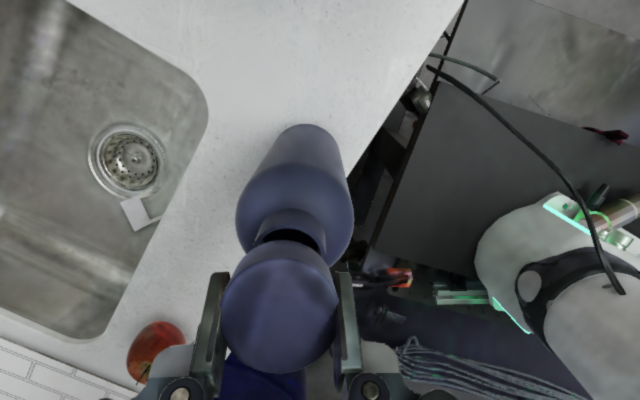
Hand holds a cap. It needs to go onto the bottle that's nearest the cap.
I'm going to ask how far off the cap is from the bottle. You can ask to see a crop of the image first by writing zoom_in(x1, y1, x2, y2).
zoom_in(160, 160, 370, 370)
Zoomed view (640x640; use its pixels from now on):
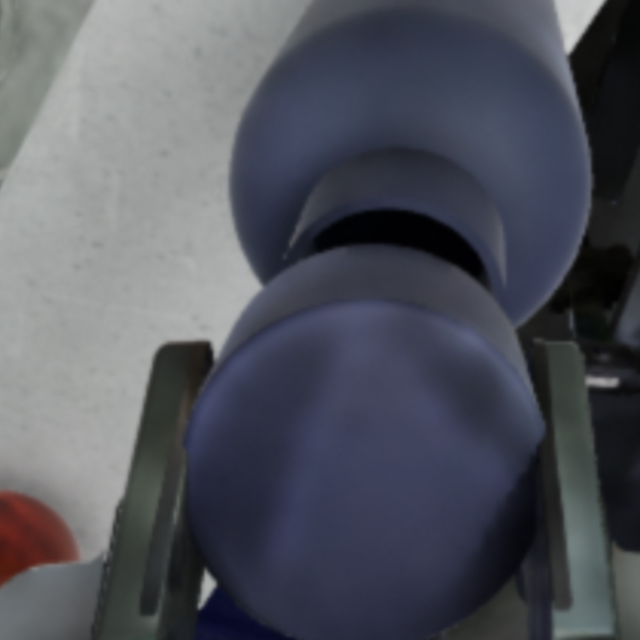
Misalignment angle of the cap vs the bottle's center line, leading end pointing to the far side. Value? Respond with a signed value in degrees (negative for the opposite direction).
13
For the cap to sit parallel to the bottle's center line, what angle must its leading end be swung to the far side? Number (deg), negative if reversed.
-13
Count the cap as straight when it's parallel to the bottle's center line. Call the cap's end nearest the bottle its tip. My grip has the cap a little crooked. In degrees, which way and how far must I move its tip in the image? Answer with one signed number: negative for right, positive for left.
-2°
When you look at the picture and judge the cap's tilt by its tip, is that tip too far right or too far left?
The tip is too far left.
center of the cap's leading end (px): [373, 391]
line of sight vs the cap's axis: 21 degrees
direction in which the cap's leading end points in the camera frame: [-0.07, -0.13, 0.99]
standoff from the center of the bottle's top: 24.9 mm
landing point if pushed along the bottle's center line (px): [389, 302]
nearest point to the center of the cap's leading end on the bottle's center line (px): [375, 390]
